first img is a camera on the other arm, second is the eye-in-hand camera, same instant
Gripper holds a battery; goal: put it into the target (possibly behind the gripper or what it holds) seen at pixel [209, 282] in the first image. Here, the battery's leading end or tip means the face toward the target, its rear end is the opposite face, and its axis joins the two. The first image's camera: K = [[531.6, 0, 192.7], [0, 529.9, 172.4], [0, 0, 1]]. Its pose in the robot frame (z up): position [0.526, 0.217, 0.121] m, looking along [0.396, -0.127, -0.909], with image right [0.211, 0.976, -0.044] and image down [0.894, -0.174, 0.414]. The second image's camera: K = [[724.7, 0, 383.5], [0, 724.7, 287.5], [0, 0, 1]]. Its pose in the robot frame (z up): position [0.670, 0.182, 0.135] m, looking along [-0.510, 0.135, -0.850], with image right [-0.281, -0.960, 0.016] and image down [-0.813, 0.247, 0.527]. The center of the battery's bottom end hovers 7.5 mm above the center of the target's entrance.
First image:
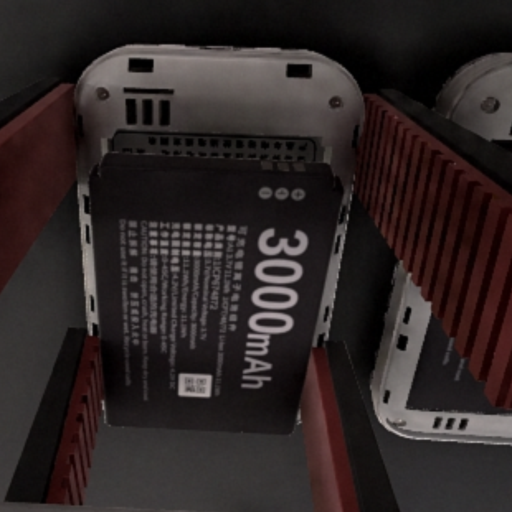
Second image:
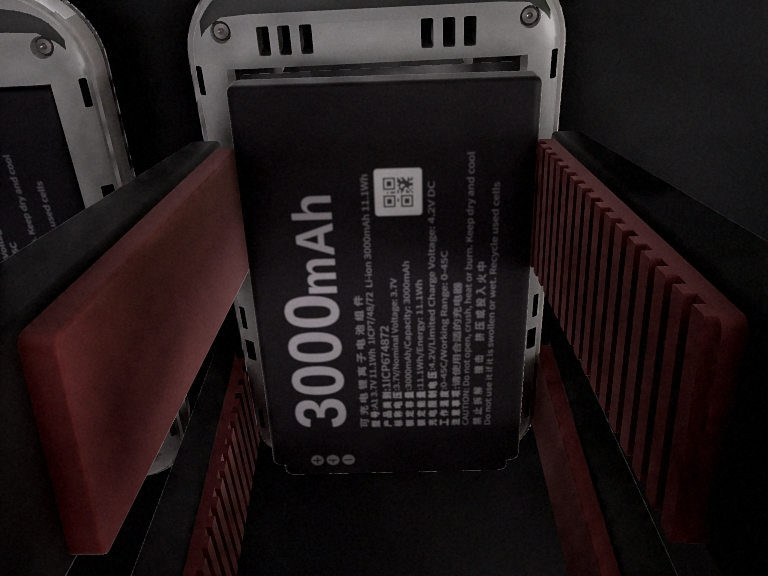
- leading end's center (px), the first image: (207, 301)

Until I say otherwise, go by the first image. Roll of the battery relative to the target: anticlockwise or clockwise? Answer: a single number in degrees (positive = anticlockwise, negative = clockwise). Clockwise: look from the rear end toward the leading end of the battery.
-1
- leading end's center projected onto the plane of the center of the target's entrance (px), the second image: (389, 266)
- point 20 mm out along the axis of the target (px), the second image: (389, 326)
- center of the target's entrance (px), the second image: (387, 267)

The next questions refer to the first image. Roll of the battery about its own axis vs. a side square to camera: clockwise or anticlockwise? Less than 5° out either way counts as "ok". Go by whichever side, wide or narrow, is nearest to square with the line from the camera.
ok
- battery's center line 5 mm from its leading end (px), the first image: (206, 317)
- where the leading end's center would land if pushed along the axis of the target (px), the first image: (207, 282)
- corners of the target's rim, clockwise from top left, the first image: (99, 125), (335, 134), (296, 405), (112, 395)

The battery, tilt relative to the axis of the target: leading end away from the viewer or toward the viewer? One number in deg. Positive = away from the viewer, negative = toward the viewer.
-5

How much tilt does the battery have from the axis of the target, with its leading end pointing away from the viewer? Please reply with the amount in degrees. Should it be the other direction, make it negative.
-5
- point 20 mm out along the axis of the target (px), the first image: (208, 339)
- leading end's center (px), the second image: (390, 287)
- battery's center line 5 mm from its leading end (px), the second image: (390, 300)
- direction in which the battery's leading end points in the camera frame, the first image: [0.03, -0.50, 0.87]
